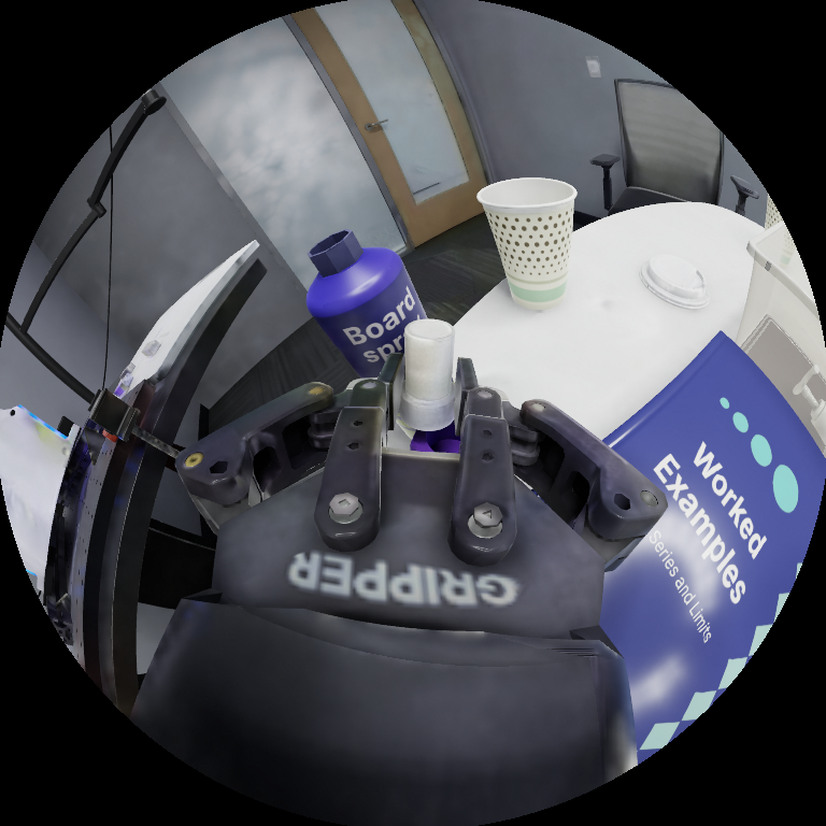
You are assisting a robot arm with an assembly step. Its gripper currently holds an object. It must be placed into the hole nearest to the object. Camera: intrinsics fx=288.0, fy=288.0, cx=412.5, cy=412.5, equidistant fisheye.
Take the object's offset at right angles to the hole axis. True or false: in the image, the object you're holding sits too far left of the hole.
True
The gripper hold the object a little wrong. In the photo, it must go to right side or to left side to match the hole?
Right side
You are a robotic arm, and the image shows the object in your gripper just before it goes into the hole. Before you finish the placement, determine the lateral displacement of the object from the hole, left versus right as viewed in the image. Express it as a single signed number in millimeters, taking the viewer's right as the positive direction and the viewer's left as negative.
-15.1 mm
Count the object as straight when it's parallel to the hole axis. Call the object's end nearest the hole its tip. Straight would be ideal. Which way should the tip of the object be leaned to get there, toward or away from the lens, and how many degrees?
Away from the lens, 5°
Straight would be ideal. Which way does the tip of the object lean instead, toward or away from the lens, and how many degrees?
Toward the lens, 5°
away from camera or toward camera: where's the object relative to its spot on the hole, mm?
away from camera, 6.3 mm
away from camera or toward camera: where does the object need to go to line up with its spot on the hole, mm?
toward camera, 6.3 mm
